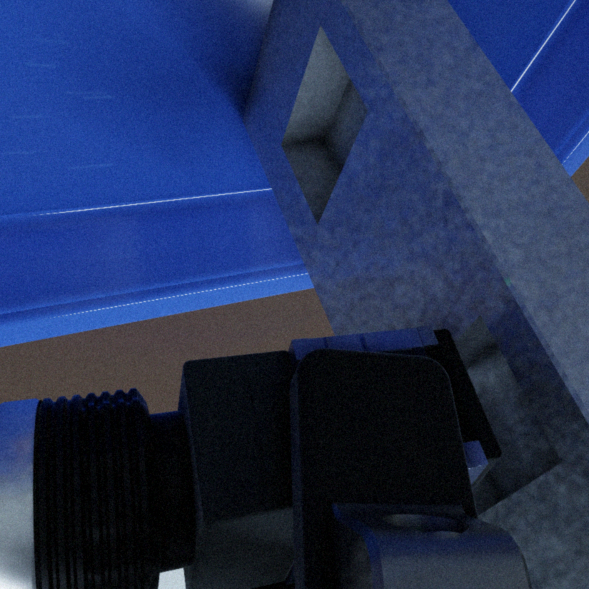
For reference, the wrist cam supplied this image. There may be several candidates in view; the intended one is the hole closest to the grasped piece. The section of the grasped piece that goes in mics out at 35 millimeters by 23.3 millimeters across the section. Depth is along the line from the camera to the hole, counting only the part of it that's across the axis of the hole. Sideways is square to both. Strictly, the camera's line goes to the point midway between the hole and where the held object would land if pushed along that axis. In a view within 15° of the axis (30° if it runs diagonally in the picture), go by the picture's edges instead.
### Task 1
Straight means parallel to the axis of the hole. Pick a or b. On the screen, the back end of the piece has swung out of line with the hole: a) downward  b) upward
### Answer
b
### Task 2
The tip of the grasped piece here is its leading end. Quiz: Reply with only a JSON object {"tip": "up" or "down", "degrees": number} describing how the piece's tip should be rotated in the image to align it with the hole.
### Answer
{"tip": "up", "degrees": 9}
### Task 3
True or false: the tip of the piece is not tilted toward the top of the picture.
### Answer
True
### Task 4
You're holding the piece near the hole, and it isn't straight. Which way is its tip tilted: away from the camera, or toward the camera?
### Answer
toward
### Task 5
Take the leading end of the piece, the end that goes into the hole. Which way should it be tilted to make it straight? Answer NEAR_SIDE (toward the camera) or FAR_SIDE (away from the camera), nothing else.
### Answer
FAR_SIDE
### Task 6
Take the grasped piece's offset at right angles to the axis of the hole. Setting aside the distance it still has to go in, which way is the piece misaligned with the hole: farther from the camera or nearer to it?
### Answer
Farther
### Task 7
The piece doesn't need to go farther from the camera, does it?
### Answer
No, it doesn't.
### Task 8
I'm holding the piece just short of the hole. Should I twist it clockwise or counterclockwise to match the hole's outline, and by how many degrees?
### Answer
Clockwise, 8 degrees.
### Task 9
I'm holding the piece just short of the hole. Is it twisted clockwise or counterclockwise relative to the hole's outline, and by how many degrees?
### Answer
Counterclockwise, 8 degrees.
